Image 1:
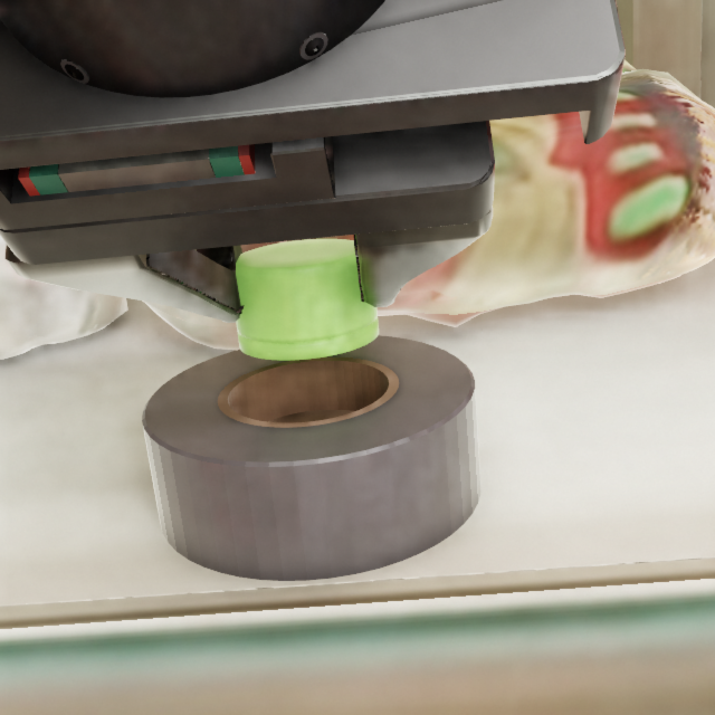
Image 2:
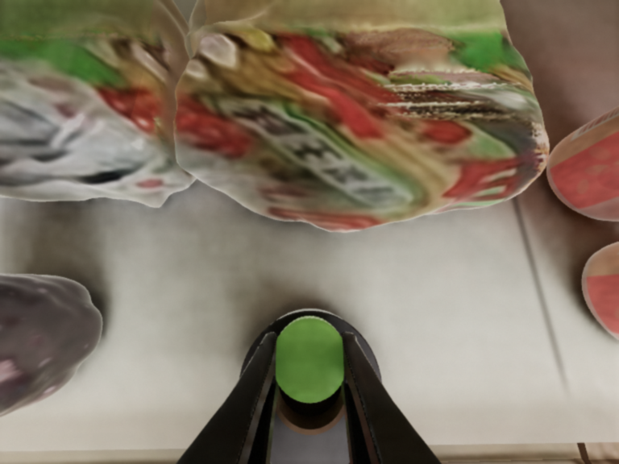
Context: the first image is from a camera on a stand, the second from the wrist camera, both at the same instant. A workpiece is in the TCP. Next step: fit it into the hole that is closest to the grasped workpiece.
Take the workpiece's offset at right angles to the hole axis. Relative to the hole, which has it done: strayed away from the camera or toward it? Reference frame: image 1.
away
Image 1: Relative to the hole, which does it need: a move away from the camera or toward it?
toward
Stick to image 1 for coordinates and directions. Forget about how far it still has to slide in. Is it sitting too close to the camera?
No
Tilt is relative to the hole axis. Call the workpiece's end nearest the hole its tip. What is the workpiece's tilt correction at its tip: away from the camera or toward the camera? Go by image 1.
The tip needs 2.6° away from the camera.
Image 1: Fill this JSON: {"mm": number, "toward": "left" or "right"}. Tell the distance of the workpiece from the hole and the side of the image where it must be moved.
{"mm": 1.4, "toward": "left"}
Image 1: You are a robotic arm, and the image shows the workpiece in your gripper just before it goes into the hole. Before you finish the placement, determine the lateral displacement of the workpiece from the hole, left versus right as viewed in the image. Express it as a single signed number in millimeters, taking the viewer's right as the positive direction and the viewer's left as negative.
+1.4 mm
